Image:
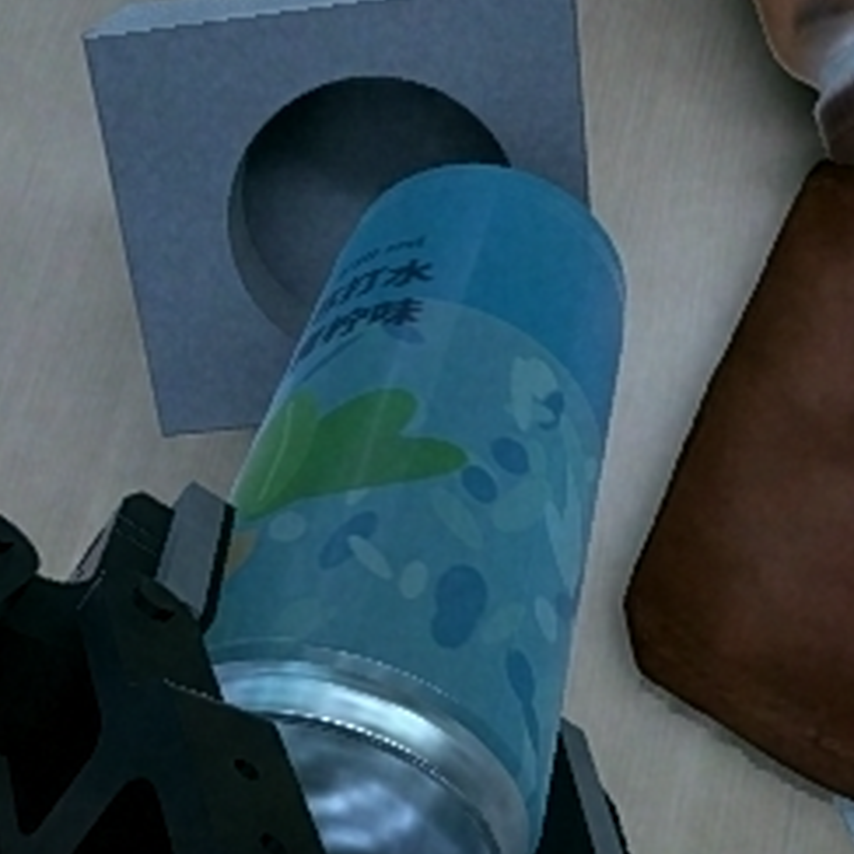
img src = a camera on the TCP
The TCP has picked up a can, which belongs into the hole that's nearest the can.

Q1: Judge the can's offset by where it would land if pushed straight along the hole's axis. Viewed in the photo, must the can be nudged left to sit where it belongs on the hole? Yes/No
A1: Yes

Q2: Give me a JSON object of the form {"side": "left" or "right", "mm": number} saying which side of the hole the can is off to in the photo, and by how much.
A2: {"side": "right", "mm": 20.4}

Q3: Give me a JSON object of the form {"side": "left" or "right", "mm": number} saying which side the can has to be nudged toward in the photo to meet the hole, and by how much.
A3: {"side": "left", "mm": 20.4}

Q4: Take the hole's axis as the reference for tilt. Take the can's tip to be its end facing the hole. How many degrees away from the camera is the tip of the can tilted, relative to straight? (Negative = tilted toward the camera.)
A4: -16°

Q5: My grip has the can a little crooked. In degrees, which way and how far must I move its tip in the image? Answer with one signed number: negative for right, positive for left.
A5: 11°

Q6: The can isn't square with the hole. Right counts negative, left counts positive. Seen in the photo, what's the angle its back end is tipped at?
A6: 11°

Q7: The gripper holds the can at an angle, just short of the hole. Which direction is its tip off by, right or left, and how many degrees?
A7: Right, 11 degrees

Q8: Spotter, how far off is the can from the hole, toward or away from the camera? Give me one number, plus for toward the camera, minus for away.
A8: -6.8 mm
